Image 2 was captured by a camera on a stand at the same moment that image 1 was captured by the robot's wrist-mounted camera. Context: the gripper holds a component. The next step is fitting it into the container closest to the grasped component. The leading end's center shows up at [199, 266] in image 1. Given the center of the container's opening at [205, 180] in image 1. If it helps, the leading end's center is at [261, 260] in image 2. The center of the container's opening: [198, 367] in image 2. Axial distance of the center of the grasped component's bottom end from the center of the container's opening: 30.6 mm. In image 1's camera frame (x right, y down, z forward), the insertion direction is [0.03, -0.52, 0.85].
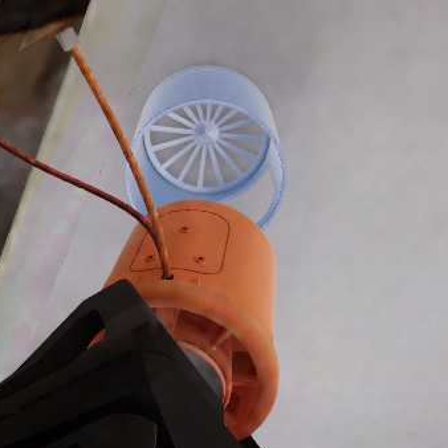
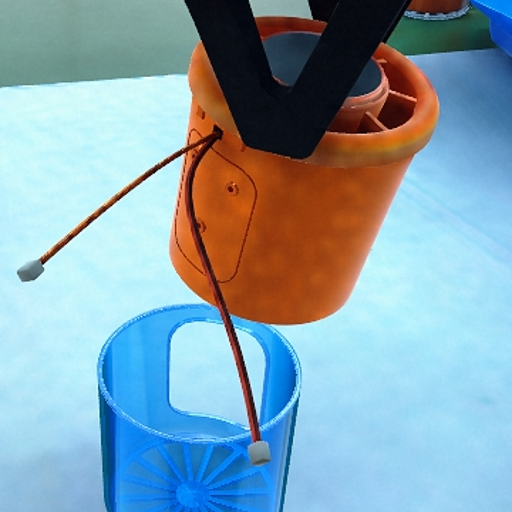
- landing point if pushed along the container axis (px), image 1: [200, 227]
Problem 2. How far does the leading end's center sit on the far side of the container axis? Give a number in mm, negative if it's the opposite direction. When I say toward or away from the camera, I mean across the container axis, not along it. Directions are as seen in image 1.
17.7
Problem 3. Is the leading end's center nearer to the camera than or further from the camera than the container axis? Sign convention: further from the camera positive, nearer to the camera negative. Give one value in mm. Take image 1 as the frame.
17.7
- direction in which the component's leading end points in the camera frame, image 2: [-0.13, 0.76, 0.64]
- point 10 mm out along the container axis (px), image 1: [205, 191]
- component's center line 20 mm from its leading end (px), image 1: [190, 302]
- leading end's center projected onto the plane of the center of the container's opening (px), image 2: [253, 347]
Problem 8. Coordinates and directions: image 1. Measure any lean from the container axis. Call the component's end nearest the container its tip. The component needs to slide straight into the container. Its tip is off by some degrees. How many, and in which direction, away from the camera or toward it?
6 degrees, toward the camera.
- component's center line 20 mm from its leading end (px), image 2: [279, 200]
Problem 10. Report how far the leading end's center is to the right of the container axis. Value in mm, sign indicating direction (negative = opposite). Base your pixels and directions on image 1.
-1.3
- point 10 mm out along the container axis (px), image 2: [199, 340]
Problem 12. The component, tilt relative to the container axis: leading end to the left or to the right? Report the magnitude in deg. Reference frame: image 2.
left, 9°
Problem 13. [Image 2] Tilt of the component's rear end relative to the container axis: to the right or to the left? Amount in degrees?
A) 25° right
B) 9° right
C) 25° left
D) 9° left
B
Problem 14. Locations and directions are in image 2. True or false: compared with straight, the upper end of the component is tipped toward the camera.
True
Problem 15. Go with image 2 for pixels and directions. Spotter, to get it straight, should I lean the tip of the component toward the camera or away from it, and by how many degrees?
Toward the camera, 2°
